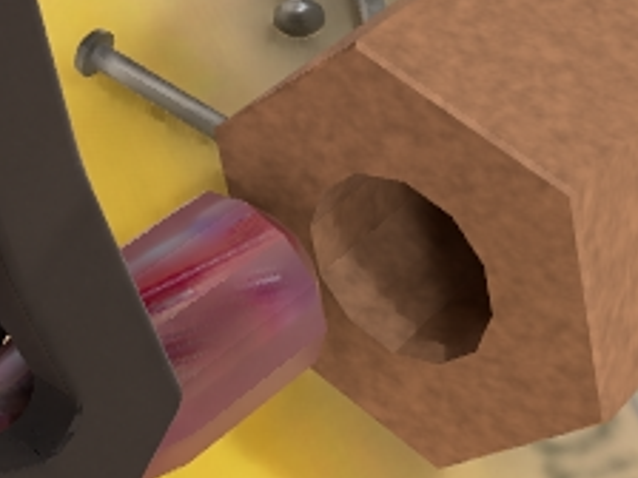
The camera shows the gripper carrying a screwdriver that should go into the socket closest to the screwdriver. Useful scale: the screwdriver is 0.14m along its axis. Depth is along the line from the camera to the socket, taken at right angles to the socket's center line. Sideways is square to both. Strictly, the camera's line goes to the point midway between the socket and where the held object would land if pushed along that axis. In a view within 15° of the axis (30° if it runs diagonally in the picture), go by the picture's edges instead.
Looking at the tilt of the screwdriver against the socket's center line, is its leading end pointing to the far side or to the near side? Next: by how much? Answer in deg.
Near side, 6 degrees
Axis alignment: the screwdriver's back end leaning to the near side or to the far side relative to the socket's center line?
Far side
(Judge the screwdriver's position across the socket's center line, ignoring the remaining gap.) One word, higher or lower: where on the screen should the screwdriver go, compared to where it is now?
lower
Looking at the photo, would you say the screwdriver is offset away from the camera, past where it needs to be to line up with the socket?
Yes
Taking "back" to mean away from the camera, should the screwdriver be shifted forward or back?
forward
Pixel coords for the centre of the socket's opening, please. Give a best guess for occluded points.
[398, 270]
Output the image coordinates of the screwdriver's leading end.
[276, 261]
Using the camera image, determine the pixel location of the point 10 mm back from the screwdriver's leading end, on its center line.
[207, 312]
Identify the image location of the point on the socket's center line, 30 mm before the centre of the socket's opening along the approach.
[202, 442]
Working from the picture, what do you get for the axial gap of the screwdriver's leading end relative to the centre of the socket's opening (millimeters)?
2.8 mm
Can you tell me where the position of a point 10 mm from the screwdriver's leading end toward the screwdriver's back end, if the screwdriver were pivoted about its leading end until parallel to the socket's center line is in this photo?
[214, 312]
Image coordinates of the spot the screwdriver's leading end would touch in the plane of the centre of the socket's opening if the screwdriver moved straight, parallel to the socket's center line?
[292, 248]
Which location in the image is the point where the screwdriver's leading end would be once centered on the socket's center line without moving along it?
[382, 284]
